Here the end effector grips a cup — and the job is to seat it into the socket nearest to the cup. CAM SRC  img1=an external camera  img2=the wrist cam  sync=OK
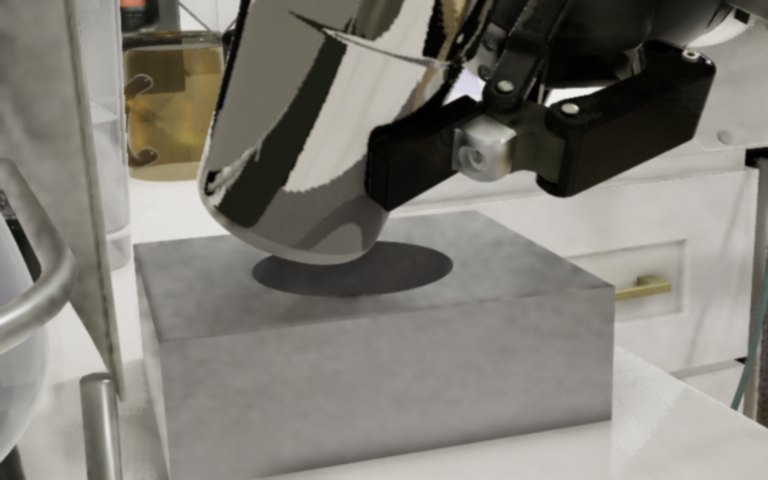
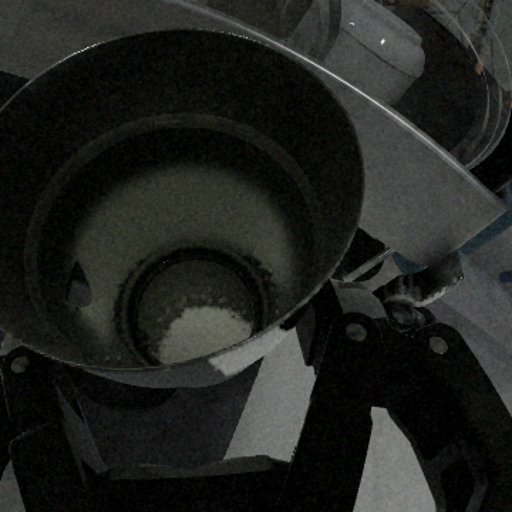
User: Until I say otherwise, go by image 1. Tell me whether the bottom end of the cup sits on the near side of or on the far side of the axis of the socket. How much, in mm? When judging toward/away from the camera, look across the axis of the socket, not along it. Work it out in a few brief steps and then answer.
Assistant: Image 1: bottom at [283, 219], socket at [352, 266]
Image 2: bottom at [195, 314], socket at [128, 334]
Let g be the gap along the axis, d the offset away from image 1's camera, and s the offset to the right in image 1
s ≈ -20.2 mm
In image 1 it looks 15.2 mm out along the axis: 0.96 g + 0.27 d + 0.01 s = 15.2
In image 2 it looks 20.0 mm across the axis (right is positive): 0.95 d - 0.3 s = 20.0
Solving: g = 11.9 mm, d = 14.7 mm
=> 14.7 mm to the far side
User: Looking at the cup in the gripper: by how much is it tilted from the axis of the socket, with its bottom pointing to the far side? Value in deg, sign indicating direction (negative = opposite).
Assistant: 14
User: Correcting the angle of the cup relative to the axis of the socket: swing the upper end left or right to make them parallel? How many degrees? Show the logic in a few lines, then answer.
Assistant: Bottom at [283, 219]
50 mm back along its center line: [338, 72]
If it were straight, that would be at [273, 54]
The difference has a component of 64.0 px right
At about 3.46 px/mm, that's 64.0 / 3.46 = 18.5 mm
Its upper end leans asin(18.5 / 50) = 22° that way, so its bottom points left
=> 22 degrees left
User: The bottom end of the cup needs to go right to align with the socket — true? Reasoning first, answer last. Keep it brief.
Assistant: Bottom at [283, 219], socket at [352, 266]
Gap along the axis ≈ 11.8 mm
Pushed straight in, it lands at [285, 256]
Its miss has a component of 66.8 px left
Scale that way ≈ 3.31 px/mm
Offset = 66.8 / 3.31 = 20.2 mm
=> Yes
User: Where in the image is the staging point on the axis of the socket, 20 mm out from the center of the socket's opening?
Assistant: [350, 200]
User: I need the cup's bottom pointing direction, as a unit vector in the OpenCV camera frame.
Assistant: [-0.36, 0.83, 0.42]
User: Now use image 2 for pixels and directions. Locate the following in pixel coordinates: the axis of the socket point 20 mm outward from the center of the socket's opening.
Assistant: [137, 314]
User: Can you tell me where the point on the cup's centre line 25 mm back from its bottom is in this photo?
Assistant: [188, 293]
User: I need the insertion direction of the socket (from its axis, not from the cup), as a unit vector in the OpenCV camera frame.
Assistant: [-0.33, 0.40, 0.85]
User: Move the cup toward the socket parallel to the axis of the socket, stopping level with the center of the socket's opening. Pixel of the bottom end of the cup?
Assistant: [186, 325]
